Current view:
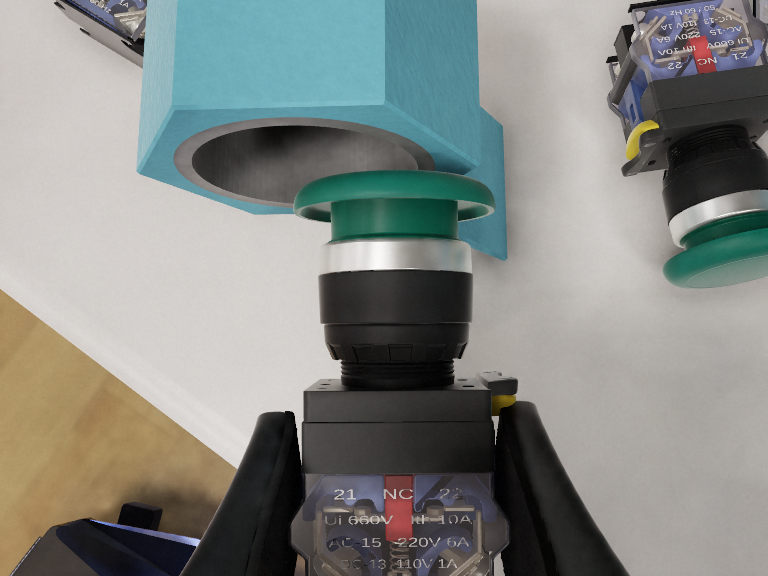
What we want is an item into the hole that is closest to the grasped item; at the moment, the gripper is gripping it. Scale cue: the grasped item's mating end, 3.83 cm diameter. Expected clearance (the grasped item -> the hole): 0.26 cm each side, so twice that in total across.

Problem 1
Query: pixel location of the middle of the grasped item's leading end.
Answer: (393,182)

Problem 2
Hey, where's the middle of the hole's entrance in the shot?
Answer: (306,170)

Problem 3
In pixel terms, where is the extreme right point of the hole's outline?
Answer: (417,172)

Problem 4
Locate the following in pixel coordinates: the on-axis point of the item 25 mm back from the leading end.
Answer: (395,313)

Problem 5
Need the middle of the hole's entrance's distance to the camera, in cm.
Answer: 15.2 cm

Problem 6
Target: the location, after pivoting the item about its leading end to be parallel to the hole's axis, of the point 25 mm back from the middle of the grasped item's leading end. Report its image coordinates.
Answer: (394,312)

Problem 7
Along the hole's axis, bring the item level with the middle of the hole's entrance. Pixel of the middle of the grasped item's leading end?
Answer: (393,164)

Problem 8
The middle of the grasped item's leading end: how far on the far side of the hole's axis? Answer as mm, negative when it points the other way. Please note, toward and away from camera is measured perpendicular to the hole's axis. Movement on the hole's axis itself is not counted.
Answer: -4

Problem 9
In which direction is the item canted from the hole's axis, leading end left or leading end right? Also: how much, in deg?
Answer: 1° left

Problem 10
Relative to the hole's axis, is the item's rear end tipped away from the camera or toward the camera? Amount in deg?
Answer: 9° away

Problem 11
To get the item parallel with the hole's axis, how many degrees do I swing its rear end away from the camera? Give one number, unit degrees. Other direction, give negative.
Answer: -9
